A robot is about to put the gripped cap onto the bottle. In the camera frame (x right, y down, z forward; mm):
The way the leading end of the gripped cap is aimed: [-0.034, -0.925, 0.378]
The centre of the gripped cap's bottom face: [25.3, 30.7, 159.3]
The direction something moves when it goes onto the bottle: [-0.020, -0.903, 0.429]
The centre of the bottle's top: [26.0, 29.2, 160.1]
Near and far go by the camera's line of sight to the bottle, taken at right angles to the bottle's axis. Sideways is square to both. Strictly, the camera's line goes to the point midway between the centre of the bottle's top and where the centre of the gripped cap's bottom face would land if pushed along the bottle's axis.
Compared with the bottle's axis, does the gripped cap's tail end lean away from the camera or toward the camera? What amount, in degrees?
Away, 3 degrees
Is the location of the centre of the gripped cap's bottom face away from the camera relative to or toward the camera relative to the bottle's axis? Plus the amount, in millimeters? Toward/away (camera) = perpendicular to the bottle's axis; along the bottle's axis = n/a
0 mm
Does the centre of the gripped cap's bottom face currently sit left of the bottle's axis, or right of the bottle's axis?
Left
